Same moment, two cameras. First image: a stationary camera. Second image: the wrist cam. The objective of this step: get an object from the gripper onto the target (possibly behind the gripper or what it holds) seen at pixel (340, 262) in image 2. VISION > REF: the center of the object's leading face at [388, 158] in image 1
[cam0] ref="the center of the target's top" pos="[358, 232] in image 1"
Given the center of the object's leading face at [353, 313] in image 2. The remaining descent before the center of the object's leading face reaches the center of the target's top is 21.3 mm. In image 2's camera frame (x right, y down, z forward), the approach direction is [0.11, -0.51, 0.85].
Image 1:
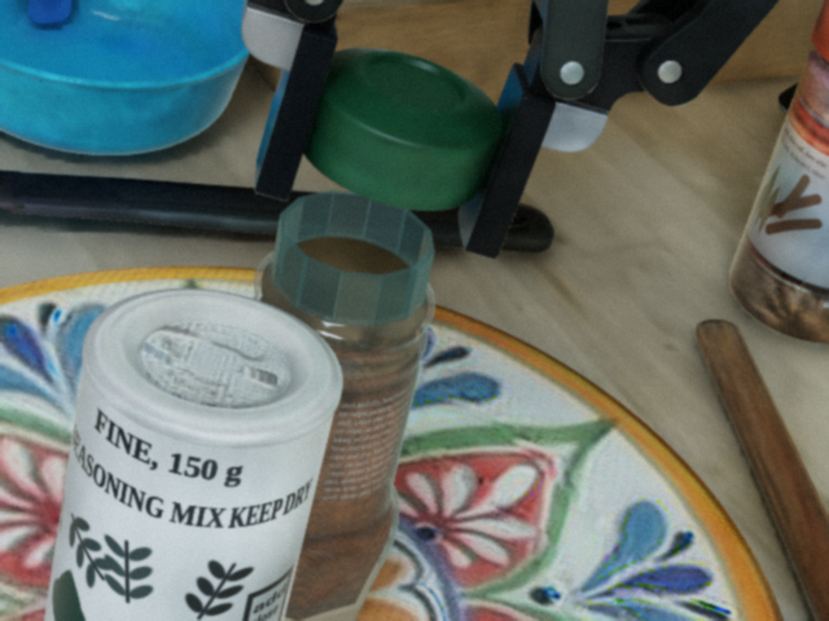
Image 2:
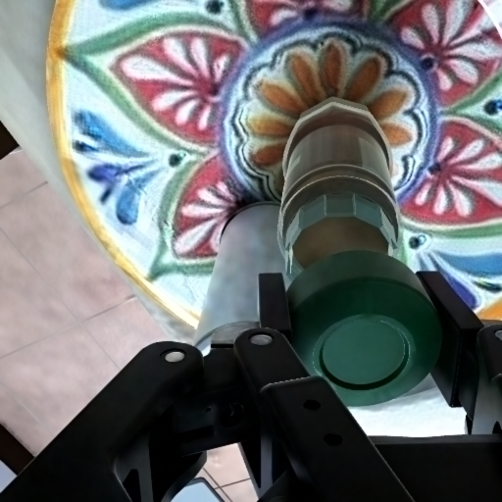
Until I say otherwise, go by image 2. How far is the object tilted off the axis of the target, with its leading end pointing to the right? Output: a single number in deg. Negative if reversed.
-6
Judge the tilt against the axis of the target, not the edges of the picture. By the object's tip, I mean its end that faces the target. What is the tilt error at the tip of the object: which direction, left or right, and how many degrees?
Left, 6°
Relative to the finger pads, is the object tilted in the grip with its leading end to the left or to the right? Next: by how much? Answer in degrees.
right, 2 degrees
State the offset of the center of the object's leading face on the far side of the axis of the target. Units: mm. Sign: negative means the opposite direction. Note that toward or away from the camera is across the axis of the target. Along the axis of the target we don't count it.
3.4
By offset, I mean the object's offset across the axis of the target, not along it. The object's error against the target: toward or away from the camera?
Away
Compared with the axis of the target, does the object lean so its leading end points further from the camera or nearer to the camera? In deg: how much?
further, 1 degree
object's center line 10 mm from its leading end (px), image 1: [402, 118]
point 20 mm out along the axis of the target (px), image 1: [374, 154]
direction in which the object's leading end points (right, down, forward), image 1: [-0.29, 0.80, 0.52]
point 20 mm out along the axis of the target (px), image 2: [342, 300]
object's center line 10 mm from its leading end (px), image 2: [358, 335]
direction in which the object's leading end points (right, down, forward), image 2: [0.00, -0.48, 0.88]
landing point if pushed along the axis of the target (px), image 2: [350, 271]
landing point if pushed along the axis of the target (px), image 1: [371, 242]
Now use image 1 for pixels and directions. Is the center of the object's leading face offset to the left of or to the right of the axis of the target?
right
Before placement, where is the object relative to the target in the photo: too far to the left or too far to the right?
It's too far to the right.
